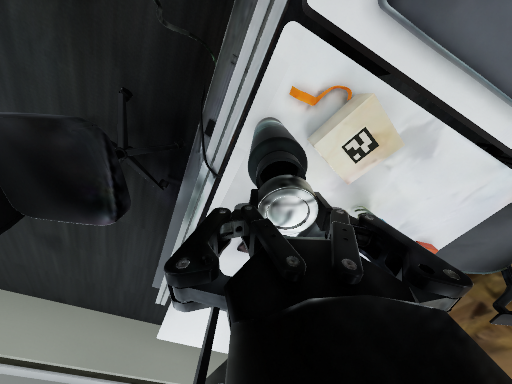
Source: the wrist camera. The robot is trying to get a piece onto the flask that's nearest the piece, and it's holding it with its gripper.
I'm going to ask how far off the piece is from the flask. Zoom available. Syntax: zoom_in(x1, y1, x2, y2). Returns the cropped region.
zoom_in(220, 150, 350, 280)
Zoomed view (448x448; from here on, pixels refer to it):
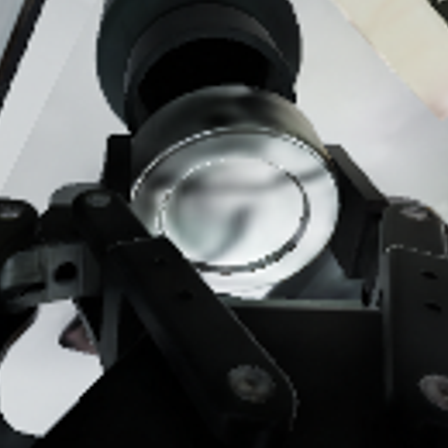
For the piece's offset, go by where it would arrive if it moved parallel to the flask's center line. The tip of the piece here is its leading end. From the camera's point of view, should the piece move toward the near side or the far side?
Toward the near side.
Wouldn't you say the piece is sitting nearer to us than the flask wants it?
No
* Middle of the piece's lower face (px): (222, 171)
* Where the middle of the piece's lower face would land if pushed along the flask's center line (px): (220, 162)
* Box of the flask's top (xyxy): [124, 27, 297, 181]
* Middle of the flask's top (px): (209, 109)
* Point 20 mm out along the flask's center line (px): (217, 144)
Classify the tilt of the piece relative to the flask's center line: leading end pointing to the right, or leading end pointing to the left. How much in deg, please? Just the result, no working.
0°
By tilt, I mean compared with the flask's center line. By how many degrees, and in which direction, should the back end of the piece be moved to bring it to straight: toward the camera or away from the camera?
4°, toward the camera
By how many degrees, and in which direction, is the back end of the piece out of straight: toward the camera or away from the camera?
4°, away from the camera
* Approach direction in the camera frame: [0.03, -0.49, 0.87]
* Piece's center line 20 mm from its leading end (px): (232, 215)
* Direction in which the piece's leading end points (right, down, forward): [0.01, -0.54, 0.84]
